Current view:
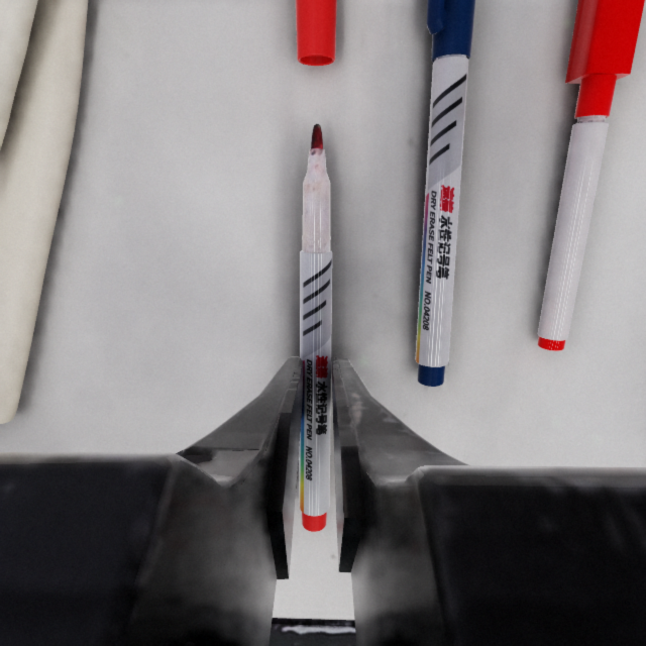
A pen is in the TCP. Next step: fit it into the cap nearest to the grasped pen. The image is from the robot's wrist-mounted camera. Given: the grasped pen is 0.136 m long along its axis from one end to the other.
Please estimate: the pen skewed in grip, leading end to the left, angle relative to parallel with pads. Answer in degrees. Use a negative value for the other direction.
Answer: 0

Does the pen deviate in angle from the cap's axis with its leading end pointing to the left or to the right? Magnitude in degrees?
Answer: Right, 1 degree

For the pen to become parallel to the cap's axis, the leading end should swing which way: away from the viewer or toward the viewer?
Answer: Toward

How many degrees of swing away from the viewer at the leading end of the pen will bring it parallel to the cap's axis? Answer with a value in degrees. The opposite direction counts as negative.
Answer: -2

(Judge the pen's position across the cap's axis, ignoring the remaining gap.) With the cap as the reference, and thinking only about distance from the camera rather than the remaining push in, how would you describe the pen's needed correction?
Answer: Further from the camera

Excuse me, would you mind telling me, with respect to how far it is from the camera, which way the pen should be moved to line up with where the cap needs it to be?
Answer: Farther from the camera
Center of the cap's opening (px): (316, 60)
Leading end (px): (317, 123)
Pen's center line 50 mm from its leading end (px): (315, 294)
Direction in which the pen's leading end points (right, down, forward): [0.01, -0.96, -0.26]
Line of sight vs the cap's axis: 76 degrees
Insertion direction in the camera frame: [0.00, -0.96, -0.29]
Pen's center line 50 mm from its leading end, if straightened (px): (317, 293)
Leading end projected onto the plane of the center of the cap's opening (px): (317, 56)
